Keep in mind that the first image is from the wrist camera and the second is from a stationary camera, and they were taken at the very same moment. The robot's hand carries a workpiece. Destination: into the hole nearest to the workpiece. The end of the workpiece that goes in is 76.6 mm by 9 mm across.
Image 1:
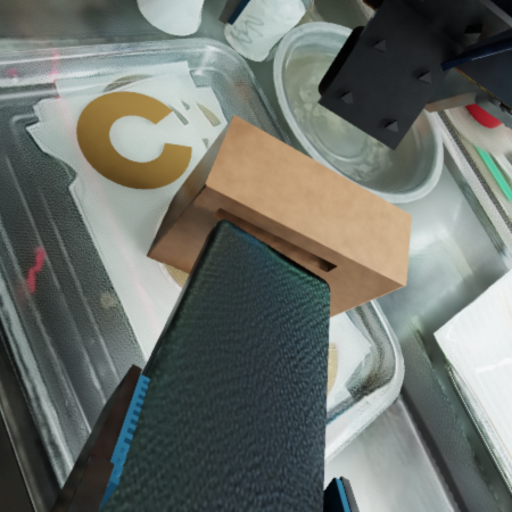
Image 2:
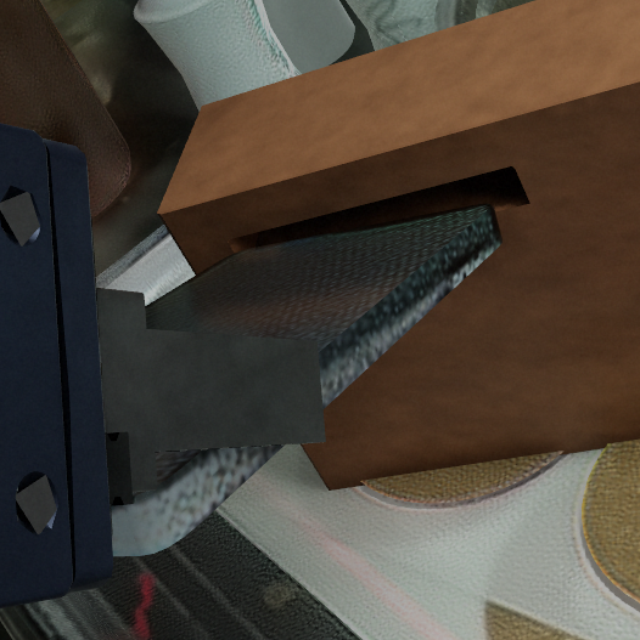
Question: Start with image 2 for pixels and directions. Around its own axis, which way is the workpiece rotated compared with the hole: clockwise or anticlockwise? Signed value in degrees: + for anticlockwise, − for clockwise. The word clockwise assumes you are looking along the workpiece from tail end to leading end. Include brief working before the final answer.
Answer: Across its leading end, its midline runs from [361, 225] to [371, 259]
Matched to the hole, that would run from [361, 225] to [371, 259]
So it's rolled about 0°
=> 0
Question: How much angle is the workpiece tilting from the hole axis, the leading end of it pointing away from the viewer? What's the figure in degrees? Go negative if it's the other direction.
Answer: 16
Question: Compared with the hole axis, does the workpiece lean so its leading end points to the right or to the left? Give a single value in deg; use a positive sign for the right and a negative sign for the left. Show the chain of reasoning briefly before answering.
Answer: Leading end at [366, 242]
50 mm back along its center line: [274, 308]
If it were straight, that would be at [334, 380]
The difference has a component of 73.4 px to the left
At about 4.47 px/mm, that's 73.4 / 4.47 = 16.4 mm
Its tail end leans asin(16.4 / 50) = 19° that way, so its leading end points to the right
=> 19
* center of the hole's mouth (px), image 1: [276, 241]
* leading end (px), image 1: [273, 254]
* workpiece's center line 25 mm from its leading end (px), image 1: [267, 283]
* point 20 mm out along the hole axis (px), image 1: [268, 272]
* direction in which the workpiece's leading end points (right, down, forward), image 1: [0.10, -0.47, 0.88]
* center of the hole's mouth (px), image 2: [371, 222]
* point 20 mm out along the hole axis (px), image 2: [359, 272]
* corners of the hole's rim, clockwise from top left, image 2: [226, 240], [513, 165], [530, 203], [246, 273]
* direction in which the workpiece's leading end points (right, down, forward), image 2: [0.52, -0.32, 0.79]
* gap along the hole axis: 8.9 mm
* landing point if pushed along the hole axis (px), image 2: [371, 221]
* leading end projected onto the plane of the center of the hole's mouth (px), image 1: [277, 241]
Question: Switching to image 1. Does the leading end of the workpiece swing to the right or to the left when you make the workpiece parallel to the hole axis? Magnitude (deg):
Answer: 1° right
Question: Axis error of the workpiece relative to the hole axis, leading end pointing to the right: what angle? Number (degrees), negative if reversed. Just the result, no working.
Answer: -1
